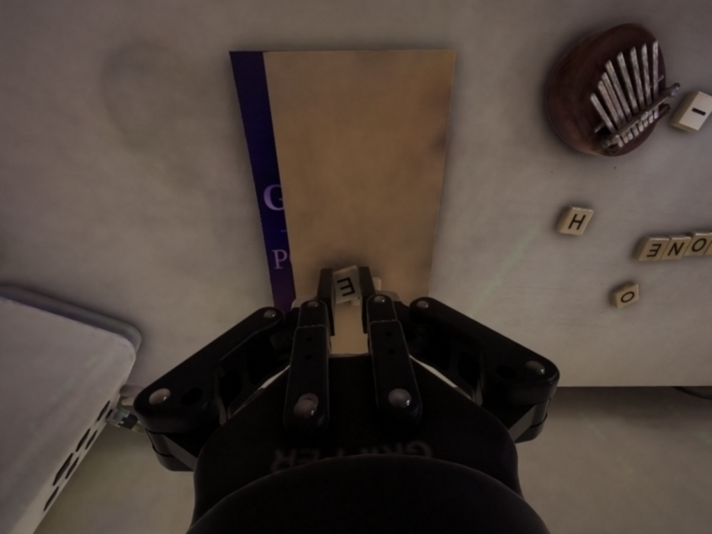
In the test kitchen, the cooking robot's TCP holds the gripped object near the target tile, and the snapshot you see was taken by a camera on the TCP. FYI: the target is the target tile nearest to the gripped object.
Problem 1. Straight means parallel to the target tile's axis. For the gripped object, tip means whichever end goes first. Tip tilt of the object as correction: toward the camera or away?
As correction, the tip should be tilted 6° toward the camera.

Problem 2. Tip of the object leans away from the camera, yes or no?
Yes

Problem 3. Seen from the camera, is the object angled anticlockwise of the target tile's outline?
Yes

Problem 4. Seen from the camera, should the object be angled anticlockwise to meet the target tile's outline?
No

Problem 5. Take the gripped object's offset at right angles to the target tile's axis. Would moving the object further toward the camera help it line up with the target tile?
No

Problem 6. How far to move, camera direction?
13.5 mm away from the camera.

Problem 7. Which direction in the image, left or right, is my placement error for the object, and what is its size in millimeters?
Left, 11.4 mm

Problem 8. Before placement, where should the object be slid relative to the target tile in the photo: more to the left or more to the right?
It should be slid more to the right.

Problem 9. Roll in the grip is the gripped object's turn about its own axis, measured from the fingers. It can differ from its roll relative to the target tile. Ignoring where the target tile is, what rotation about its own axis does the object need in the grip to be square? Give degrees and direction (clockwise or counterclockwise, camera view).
16° clockwise
